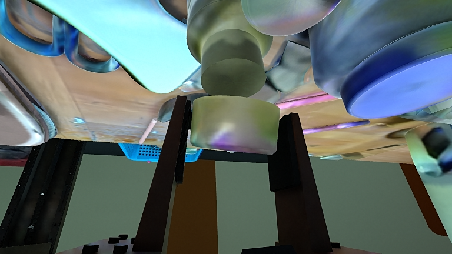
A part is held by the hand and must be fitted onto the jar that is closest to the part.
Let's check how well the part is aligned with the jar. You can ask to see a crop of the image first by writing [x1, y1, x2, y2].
[160, 10, 330, 180]
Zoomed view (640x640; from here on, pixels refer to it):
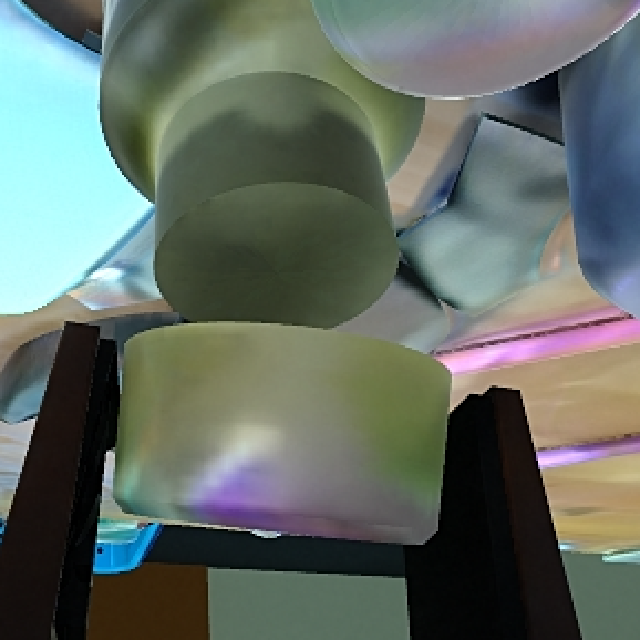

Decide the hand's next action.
Swing the part's back end 11° to the right and 18° nearer to the camera, pivoting on its leading end. Then guide it straight on.

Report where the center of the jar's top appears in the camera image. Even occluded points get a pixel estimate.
(277, 273)

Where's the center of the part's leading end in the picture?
(285, 370)

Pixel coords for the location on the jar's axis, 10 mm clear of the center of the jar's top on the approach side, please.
(282, 326)

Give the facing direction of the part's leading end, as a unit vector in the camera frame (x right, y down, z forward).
[0.10, -0.99, 0.10]

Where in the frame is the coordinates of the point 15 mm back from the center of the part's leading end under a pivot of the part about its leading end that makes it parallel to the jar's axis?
(294, 465)

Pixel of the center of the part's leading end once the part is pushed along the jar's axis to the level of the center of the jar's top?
(276, 273)

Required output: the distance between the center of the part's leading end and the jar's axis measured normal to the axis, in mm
0.2
